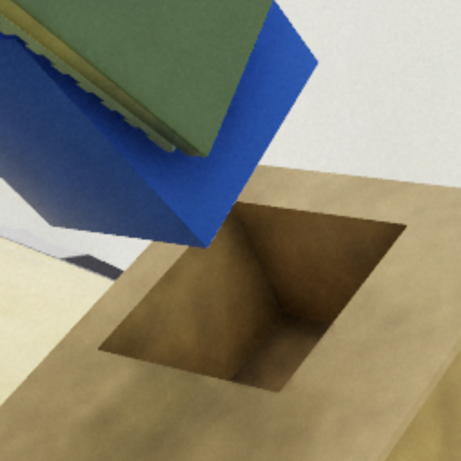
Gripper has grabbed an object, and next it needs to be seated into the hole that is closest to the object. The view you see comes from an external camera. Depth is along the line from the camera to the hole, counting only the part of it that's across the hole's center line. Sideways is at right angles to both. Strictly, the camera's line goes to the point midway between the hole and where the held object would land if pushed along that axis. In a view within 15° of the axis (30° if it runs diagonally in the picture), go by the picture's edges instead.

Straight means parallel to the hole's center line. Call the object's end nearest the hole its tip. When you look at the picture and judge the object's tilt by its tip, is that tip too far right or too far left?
The tip is too far right.
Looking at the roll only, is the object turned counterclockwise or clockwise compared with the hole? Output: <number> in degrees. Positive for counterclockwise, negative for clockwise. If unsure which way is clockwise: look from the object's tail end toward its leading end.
-1
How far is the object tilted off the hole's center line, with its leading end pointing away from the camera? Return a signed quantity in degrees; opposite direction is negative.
+6
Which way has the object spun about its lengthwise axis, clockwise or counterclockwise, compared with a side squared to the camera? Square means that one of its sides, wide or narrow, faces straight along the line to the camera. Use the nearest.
Counterclockwise
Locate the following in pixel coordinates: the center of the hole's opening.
(252, 287)
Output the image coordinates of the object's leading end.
(182, 146)
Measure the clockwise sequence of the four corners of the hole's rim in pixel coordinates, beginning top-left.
(230, 200), (408, 224), (279, 393), (96, 349)
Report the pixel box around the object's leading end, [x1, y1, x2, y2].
[50, 59, 320, 249]
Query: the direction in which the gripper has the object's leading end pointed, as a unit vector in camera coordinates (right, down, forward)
[0.45, 0.57, 0.69]
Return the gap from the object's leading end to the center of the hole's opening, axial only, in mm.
26.7 mm
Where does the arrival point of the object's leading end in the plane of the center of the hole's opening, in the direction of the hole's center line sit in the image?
(251, 286)
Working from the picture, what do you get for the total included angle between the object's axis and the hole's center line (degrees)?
14°
